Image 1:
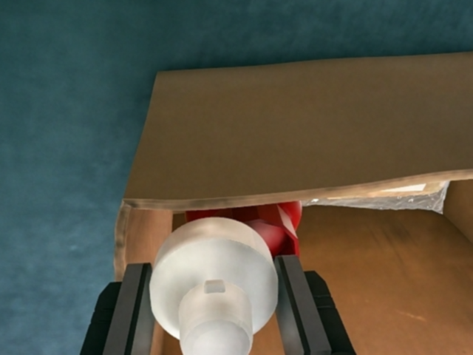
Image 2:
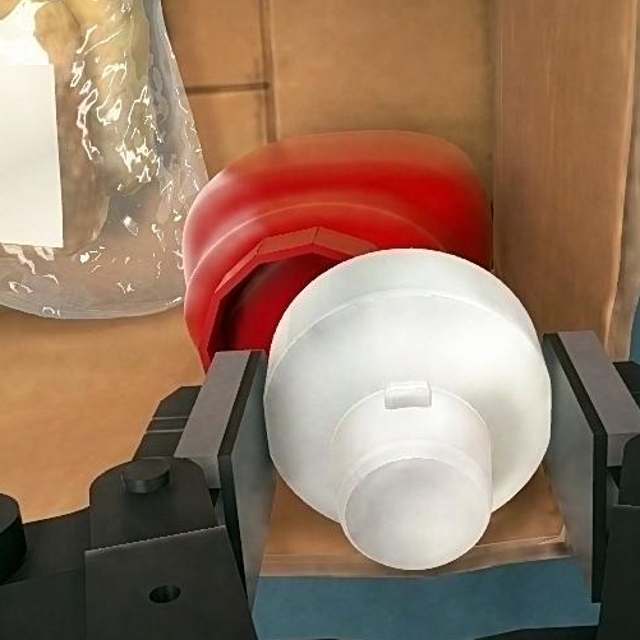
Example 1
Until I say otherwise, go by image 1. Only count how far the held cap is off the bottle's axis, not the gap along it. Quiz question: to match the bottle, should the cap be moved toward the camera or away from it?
Away from it
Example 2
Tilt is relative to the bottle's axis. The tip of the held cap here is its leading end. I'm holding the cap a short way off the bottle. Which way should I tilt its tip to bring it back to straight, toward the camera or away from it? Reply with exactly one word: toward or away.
toward
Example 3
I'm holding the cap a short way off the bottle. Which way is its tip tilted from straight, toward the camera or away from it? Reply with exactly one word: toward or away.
away
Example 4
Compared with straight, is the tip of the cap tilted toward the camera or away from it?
The tip is tilted 11.8° away from the camera.
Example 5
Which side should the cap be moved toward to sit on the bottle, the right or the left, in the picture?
right
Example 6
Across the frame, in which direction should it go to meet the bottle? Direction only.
right
